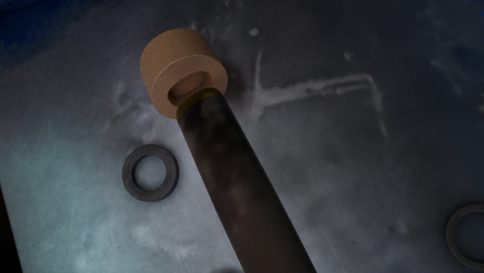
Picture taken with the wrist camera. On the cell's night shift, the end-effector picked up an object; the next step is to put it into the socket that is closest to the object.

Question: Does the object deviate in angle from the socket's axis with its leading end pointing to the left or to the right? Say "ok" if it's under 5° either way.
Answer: ok

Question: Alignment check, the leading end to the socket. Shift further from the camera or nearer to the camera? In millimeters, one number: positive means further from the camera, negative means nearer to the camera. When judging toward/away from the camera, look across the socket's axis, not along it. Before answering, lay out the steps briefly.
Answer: Leading end at (198,104), socket at (190,89)
Gap along the axis ≈ 31.0 mm
Pushed straight in, it lands at (182,73)
Its miss has a component of 17.8 px nearer to the camera
Scale that way ≈ 1.18 px/mm
Offset = 17.8 / 1.18 = 15.1 mm
Answer: 15.1

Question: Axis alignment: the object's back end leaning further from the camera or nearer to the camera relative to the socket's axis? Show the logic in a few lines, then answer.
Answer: If it were straight, the object would be seen about 44° from end-on
It's seen about 39° from end-on
Its back end leans 44 - 39 = 5° nearer to the camera, so its leading end points further from the camera
Answer: nearer

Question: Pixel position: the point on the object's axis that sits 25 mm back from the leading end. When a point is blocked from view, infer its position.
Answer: (211,130)

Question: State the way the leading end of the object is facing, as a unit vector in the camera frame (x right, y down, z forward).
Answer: [-0.31, -0.58, 0.76]

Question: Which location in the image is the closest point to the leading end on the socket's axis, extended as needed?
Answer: (206,120)
